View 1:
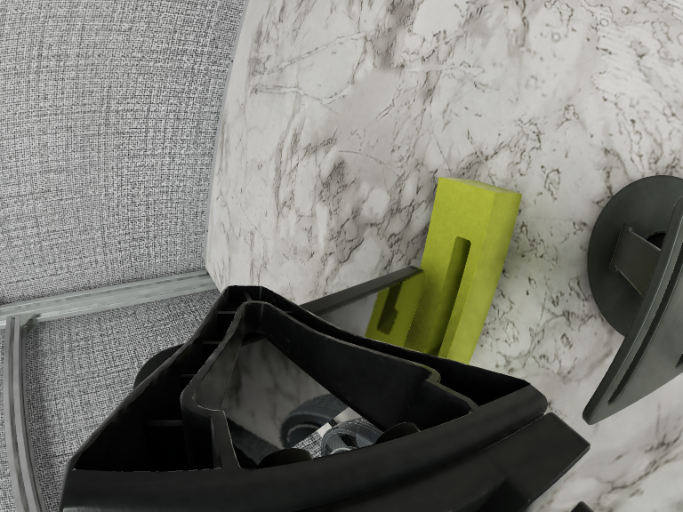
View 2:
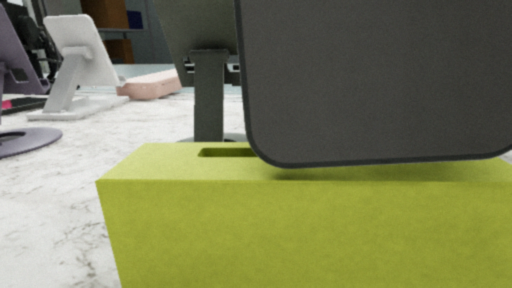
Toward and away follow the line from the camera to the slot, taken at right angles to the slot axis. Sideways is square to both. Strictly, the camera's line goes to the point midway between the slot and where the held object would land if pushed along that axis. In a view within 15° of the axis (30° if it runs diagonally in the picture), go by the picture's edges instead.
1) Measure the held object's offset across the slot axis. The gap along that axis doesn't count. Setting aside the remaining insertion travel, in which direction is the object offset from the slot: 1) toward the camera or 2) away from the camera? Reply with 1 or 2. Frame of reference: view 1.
2
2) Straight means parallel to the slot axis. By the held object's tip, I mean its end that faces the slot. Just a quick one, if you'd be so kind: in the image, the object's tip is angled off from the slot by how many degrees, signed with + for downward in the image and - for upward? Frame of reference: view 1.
-5°
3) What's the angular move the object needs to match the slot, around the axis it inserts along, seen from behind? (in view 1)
3 degrees counterclockwise
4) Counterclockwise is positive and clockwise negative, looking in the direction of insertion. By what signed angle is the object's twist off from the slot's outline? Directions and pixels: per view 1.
-3°
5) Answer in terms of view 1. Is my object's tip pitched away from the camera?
Yes.
